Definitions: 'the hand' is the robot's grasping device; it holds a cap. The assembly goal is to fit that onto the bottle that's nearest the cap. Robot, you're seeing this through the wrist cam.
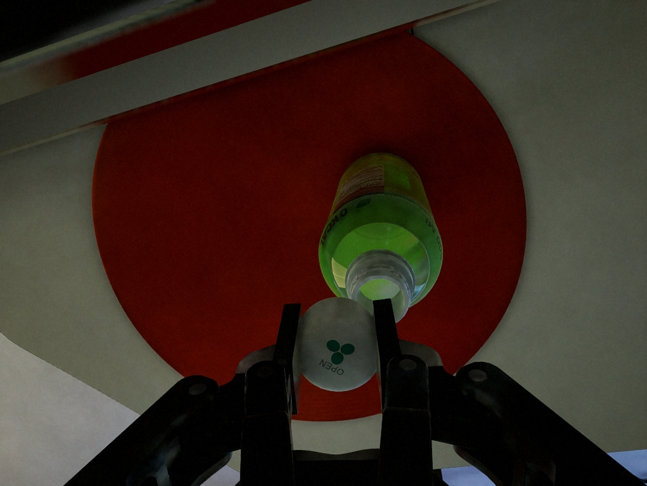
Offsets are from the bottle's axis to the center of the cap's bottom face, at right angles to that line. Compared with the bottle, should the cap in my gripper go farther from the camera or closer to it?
It should go closer to the camera.

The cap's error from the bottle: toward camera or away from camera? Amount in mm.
Away from camera, 0.9 mm.

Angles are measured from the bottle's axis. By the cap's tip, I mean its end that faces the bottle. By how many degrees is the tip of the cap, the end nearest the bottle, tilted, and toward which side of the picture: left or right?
5° to the left

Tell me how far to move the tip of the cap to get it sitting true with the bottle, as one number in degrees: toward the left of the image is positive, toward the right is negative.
-5°
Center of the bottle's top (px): (379, 301)
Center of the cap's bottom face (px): (337, 332)
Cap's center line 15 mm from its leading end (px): (338, 352)
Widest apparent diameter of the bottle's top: 59 px
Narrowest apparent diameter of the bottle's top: 52 px
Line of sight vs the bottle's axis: 26°
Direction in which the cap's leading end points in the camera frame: [0.02, -0.31, 0.95]
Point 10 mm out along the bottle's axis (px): (379, 312)
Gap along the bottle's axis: 27.8 mm
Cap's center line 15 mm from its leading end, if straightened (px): (334, 353)
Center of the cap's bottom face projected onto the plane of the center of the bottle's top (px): (343, 300)
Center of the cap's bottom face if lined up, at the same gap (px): (379, 334)
